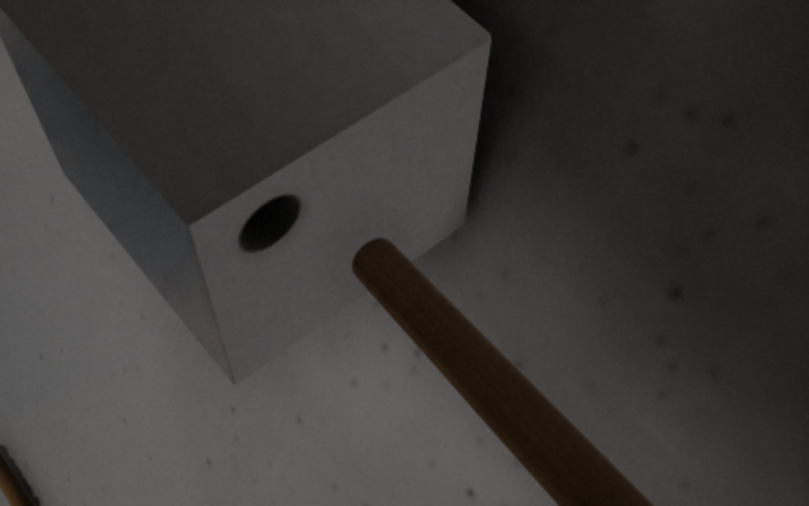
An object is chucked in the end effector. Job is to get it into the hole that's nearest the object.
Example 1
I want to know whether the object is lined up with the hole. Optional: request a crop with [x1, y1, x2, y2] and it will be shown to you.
[130, 30, 580, 480]
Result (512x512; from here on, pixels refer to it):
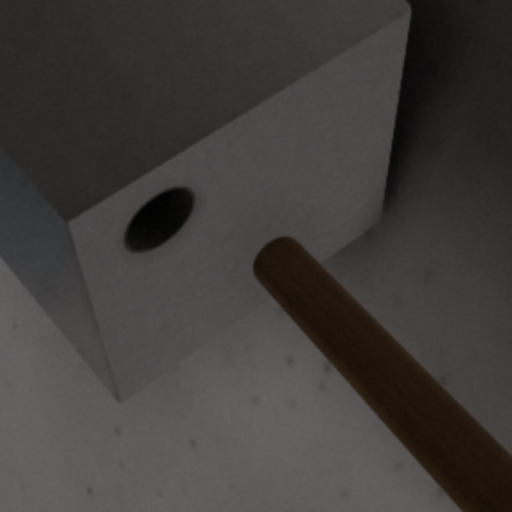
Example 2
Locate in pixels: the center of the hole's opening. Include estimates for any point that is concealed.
(160, 220)
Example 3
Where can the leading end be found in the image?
(269, 251)
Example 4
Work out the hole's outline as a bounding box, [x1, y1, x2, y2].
[126, 189, 192, 250]
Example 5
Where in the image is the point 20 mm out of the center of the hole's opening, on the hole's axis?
(317, 392)
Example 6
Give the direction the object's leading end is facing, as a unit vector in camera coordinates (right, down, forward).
[-0.64, -0.67, 0.38]
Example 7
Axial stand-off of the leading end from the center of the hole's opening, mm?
10.4 mm
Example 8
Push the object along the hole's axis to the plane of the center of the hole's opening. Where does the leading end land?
(186, 164)
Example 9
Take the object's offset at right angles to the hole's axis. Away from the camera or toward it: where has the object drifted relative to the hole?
Toward it
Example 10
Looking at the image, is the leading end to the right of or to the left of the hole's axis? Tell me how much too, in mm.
Right, 4.6 mm
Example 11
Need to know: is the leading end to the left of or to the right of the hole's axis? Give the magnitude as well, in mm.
Right, 4.6 mm
